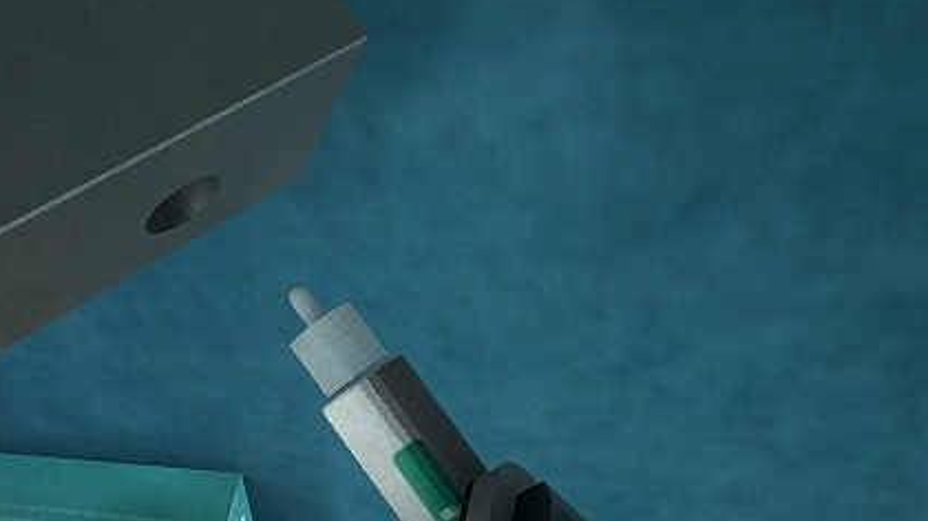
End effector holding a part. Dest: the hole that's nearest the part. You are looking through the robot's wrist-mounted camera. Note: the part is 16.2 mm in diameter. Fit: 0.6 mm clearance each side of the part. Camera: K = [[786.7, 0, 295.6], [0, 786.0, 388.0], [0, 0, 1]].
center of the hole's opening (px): (183, 205)
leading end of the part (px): (293, 288)
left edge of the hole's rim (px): (147, 232)
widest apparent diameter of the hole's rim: 90 px
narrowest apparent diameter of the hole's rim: 30 px
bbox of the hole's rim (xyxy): [145, 175, 220, 233]
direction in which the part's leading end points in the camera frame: [-0.58, -0.81, 0.07]
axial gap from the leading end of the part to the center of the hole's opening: 28.5 mm
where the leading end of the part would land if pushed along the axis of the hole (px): (195, 152)
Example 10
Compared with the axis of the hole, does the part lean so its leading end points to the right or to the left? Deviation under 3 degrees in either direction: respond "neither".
neither
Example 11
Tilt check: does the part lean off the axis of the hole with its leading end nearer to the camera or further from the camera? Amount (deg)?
further, 1 degree
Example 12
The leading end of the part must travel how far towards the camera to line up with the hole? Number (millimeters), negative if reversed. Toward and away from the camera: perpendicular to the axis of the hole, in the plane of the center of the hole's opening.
-17.7
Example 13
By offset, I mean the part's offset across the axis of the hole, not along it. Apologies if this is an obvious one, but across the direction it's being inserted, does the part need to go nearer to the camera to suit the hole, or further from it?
further
